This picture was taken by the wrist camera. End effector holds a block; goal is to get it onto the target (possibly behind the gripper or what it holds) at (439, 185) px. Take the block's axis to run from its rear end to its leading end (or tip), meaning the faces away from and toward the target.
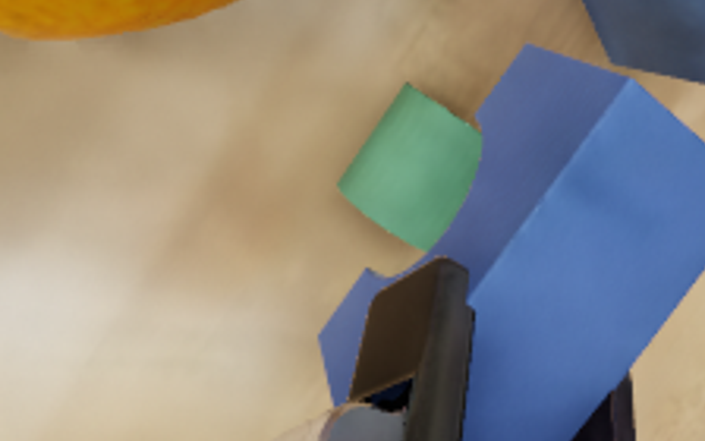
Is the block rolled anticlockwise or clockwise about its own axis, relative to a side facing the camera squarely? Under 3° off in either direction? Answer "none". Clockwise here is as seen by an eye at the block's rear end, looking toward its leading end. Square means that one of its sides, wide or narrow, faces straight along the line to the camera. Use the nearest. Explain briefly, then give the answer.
Across its leading end, its midline runs from [385, 367] to [585, 90]
Square to the camera, that would run from [353, 347] to [610, 118]
So it's rolled about 15° anticlockwise
=> anticlockwise
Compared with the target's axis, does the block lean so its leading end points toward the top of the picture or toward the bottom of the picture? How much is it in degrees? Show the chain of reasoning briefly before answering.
Leading end at [483, 231]
30 mm back along its center line: [544, 300]
If it were straight, that would be at [541, 291]
The difference has a component of 9.0 px toward the bottom of the picture
At about 5.18 px/mm, that's 9.0 / 5.18 = 1.7 mm
Its rear end leans asin(1.7 / 30) = 3° that way, so its leading end points toward the top of the picture
=> 3° up
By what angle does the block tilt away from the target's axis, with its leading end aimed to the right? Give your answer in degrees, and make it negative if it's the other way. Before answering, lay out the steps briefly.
Leading end at [483, 231]
30 mm back along its center line: [544, 300]
If it were straight, that would be at [541, 291]
The difference has a component of 3.0 px to the right
At about 5.28 px/mm, that's 3.0 / 5.28 = 0.6 mm
Its rear end leans asin(0.6 / 30) = 1° that way, so its leading end points to the left
=> -1
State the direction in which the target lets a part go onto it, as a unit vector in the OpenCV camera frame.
[-0.31, -0.26, 0.91]
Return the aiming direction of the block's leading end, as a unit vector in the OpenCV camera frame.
[-0.33, -0.31, 0.89]
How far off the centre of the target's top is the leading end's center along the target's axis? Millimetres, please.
34.4 mm
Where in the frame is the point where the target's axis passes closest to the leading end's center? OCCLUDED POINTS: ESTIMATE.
[483, 230]
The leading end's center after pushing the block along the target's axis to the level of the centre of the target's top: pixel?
[439, 185]
